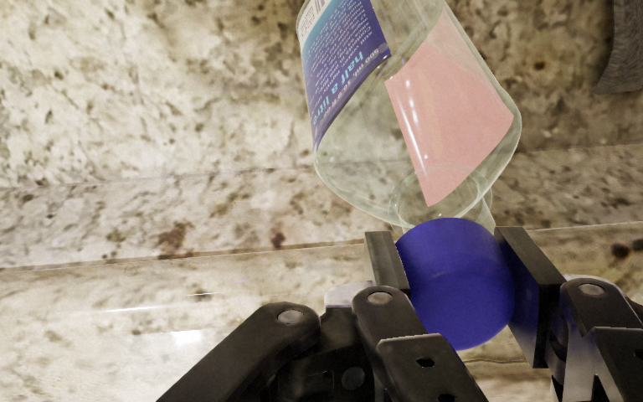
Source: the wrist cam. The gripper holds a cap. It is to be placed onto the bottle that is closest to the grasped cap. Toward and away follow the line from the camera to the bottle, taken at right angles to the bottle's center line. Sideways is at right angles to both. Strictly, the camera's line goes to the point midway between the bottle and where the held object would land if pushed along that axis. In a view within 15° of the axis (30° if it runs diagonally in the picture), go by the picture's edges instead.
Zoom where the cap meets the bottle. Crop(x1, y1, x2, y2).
crop(350, 150, 550, 350)
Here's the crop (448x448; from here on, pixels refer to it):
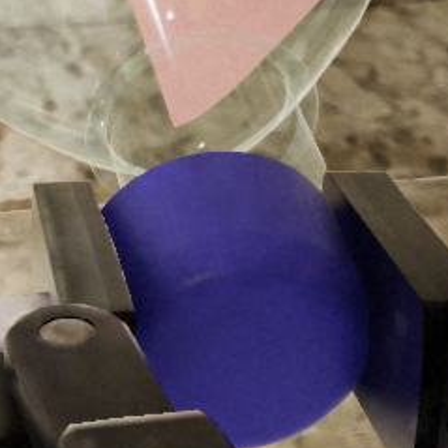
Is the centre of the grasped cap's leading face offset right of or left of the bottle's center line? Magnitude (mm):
4.6 mm left
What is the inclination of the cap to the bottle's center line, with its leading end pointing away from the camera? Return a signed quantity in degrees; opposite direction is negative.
+8
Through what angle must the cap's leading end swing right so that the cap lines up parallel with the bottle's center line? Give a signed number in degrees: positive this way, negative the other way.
-1
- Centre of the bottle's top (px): [228, 198]
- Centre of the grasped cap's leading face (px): [208, 256]
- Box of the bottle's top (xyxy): [128, 120, 328, 269]
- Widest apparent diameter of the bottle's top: 204 px
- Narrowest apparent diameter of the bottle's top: 142 px
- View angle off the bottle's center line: 45 degrees
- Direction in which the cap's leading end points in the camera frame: [-0.02, -0.52, 0.85]
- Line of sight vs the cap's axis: 39 degrees
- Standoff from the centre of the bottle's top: 8.7 mm
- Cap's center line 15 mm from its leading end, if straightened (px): [240, 349]
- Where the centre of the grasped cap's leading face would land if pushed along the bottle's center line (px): [192, 208]
